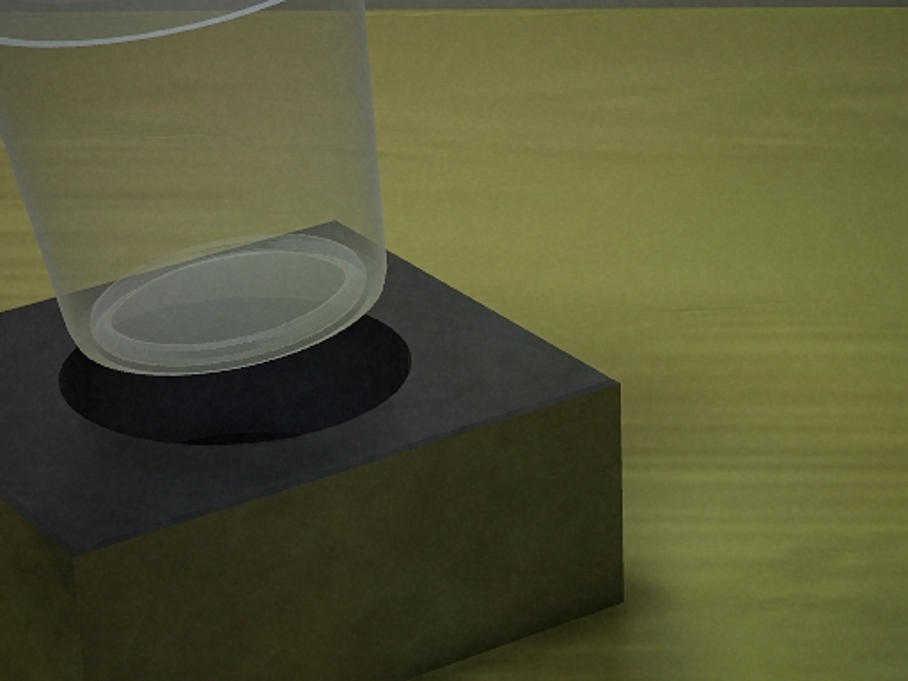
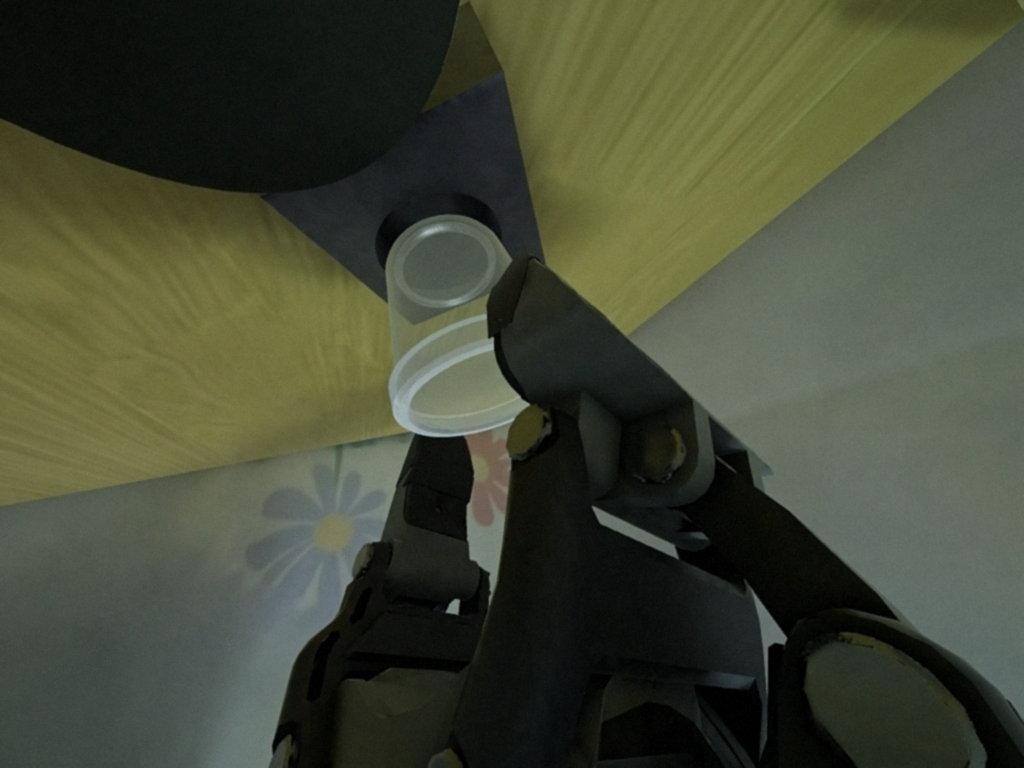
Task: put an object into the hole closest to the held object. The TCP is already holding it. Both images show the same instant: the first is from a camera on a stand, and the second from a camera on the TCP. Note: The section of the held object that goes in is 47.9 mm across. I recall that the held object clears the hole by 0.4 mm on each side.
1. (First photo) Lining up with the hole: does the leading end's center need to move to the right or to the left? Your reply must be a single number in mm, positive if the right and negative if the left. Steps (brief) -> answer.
Leading end at [230, 310], hole at [235, 367]
Gap along the axis ≈ 8.8 mm
Pushed straight in, it lands at [234, 368]
Its miss has a component of 0.8 px to the left
Scale that way ≈ 7.26 px/mm
Offset = 0.8 / 7.26 = 0.1 mm
Answer: 0.1

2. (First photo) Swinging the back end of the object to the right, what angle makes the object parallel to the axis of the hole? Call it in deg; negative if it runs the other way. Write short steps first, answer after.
Leading end at [230, 310]
30 mm back along its center line: [187, 107]
If it were straight, that would be at [216, 104]
The difference has a component of 29.0 px to the left
At about 7.52 px/mm, that's 29.0 / 7.52 = 3.9 mm
Its back end leans asin(3.9 / 30) = 7° that way, so its leading end points to the right
Answer: 7
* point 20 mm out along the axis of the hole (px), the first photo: [226, 233]
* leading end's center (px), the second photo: [446, 266]
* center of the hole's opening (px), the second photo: [442, 249]
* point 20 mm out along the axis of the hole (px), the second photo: [454, 290]
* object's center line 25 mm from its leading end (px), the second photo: [463, 315]
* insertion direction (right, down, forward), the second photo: [-0.29, -0.90, 0.32]
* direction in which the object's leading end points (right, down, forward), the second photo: [-0.33, -0.84, 0.43]
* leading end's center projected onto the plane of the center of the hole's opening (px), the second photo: [441, 248]

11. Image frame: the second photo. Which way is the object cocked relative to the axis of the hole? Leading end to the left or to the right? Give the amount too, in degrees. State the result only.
2° left

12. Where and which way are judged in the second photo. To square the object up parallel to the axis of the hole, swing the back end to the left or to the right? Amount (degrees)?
2° left
